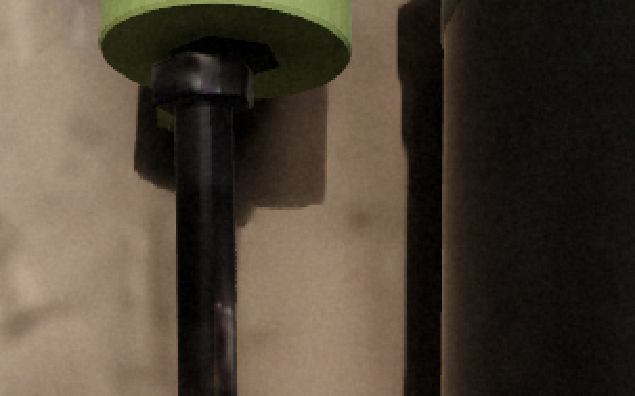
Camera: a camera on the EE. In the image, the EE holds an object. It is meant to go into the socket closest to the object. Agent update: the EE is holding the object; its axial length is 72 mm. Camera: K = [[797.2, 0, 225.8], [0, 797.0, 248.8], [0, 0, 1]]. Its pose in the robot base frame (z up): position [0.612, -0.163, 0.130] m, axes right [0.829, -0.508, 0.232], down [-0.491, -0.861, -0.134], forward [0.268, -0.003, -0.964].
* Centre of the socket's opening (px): (224, 59)
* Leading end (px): (202, 65)
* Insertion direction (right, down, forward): [0.04, -0.99, 0.15]
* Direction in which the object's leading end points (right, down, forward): [-0.02, -1.00, 0.06]
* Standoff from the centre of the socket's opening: 1.0 mm
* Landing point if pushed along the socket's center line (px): (203, 57)
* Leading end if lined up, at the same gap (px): (224, 66)
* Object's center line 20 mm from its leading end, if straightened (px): (195, 218)
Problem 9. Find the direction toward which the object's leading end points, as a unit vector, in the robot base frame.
[0.49, 0.87, 0.07]
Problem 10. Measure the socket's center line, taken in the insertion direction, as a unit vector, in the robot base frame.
[0.56, 0.83, 0.00]
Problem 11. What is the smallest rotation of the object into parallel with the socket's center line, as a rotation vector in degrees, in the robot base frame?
[-3, 2, -4]
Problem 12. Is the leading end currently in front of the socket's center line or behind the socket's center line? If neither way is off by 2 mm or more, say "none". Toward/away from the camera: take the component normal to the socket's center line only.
none
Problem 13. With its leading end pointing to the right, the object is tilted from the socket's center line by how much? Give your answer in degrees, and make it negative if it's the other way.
-3
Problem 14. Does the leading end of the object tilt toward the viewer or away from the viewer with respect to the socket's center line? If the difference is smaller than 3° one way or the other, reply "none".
Toward
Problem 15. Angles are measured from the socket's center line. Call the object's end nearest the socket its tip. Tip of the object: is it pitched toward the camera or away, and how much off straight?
Toward, 5°
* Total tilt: 6°
